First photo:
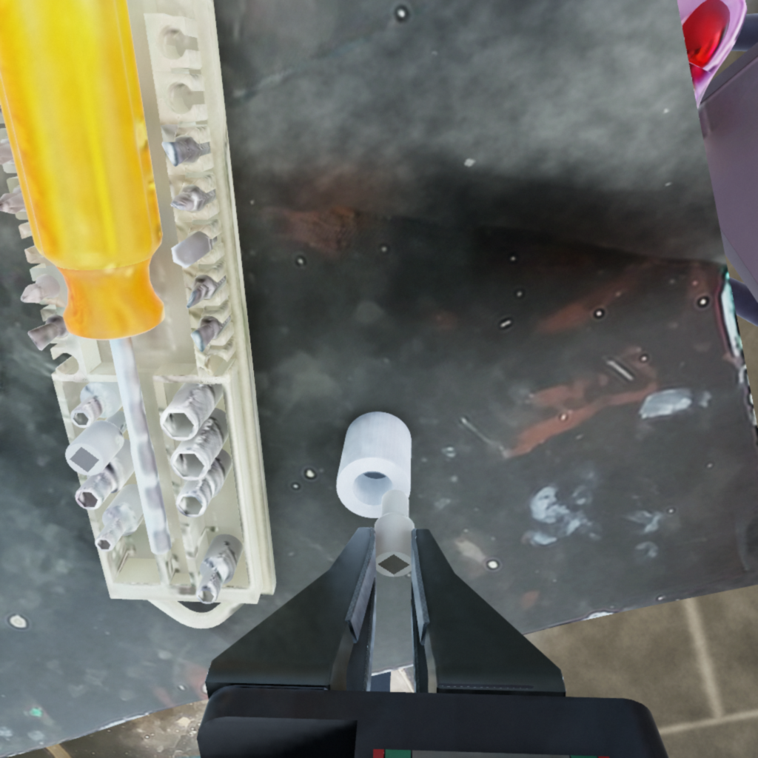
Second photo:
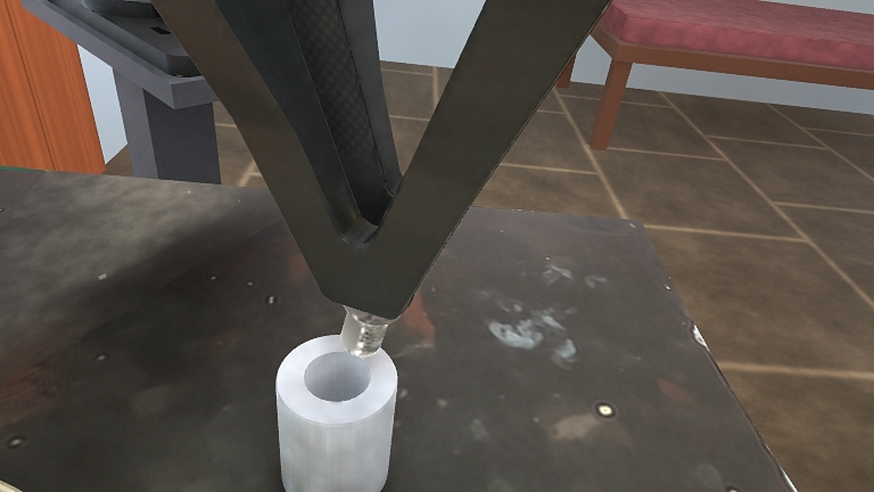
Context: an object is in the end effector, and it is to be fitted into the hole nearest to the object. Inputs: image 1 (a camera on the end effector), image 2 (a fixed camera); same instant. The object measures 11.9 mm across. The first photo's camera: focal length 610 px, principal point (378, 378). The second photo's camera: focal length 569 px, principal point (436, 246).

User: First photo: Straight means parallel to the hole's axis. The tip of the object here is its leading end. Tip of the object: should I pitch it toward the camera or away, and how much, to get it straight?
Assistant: Away, 11°
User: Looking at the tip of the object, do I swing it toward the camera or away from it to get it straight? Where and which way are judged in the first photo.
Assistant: Away
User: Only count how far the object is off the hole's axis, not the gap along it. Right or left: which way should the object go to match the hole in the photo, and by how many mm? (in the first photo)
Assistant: Left, 7.3 mm
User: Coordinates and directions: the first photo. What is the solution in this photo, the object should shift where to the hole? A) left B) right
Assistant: A
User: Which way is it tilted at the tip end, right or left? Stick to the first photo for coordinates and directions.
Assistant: left
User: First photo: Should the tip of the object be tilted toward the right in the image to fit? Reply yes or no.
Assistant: yes
